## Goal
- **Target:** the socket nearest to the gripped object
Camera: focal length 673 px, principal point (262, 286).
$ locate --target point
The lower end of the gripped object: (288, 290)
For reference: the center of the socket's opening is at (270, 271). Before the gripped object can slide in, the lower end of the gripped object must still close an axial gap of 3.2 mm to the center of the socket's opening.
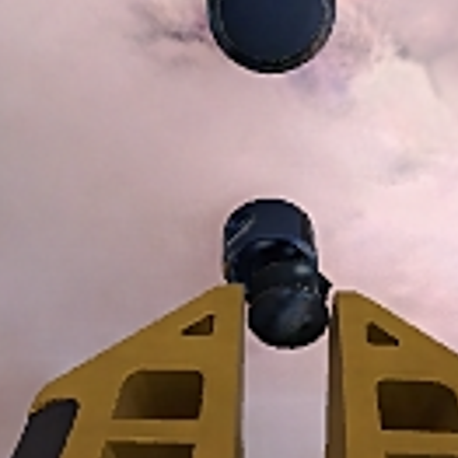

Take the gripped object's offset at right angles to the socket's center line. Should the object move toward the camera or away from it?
toward

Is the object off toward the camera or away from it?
away

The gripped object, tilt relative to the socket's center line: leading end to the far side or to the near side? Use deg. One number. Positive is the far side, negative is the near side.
3

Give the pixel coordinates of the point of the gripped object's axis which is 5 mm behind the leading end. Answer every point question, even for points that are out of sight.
(288, 310)

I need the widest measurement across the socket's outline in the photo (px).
79

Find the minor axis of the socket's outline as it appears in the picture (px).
58

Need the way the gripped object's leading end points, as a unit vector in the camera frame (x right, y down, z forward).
[0.03, -0.66, 0.75]

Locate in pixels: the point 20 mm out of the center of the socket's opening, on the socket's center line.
(275, 363)

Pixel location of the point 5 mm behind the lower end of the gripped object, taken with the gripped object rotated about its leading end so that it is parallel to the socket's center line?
(290, 311)

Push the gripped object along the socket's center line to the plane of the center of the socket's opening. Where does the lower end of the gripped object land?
(287, 277)
